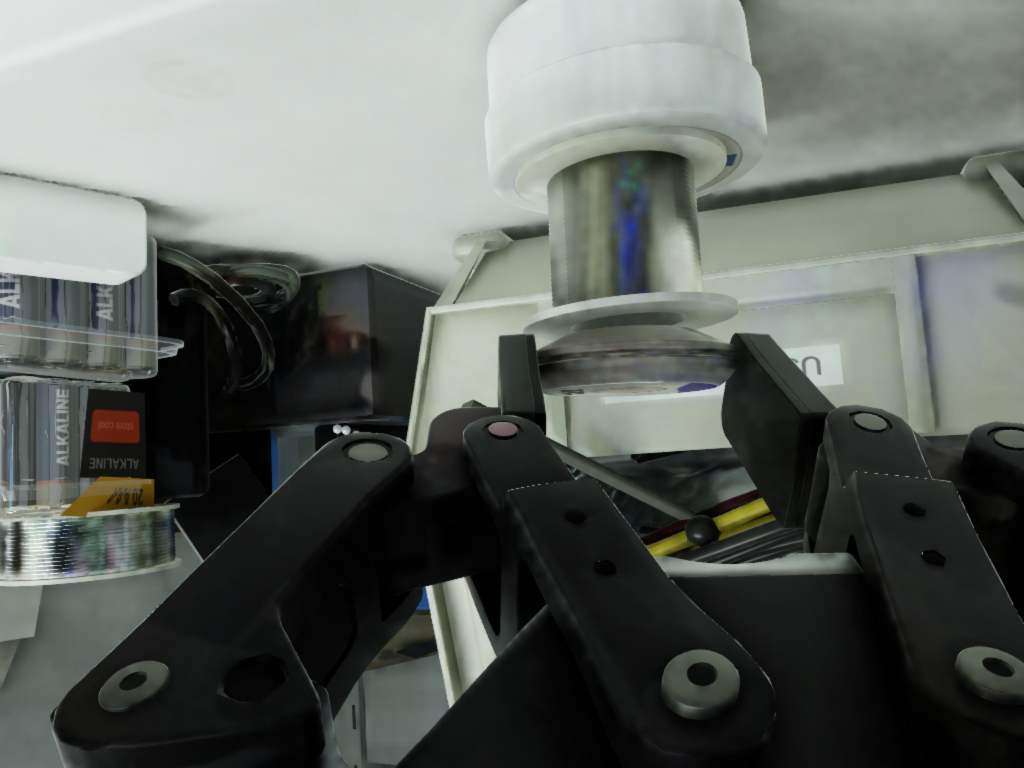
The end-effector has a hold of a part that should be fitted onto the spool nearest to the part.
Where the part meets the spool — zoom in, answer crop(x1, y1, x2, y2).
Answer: crop(410, 230, 810, 630)
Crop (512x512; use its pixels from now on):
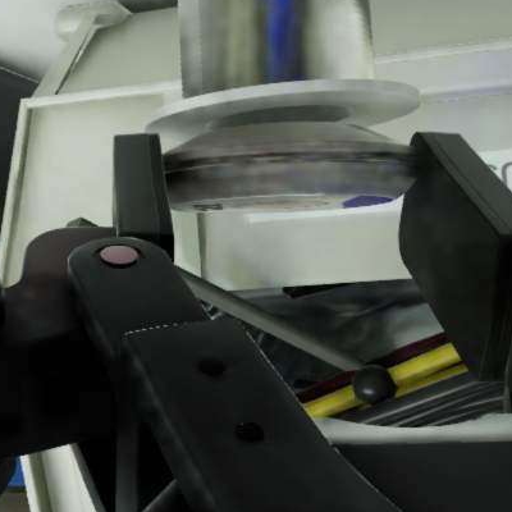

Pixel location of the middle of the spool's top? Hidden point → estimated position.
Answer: [278, 121]

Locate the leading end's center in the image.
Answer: [280, 134]

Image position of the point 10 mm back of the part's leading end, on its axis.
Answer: [282, 196]

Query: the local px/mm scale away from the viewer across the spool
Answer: 1.0

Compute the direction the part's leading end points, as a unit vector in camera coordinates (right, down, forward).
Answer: [-0.03, -1.00, 0.09]

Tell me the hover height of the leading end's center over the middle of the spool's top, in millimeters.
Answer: 2

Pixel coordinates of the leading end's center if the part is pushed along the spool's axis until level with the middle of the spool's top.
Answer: [279, 124]

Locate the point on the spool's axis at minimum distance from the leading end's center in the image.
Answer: [279, 132]

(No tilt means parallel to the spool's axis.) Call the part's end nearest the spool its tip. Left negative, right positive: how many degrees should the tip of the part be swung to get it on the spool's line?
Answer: -2°

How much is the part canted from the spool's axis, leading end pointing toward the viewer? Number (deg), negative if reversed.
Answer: +1

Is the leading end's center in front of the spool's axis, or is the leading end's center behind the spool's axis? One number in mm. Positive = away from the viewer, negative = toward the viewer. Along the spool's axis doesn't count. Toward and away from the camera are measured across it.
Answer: +3

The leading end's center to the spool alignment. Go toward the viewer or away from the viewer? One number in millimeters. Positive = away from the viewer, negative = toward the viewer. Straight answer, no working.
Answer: -3
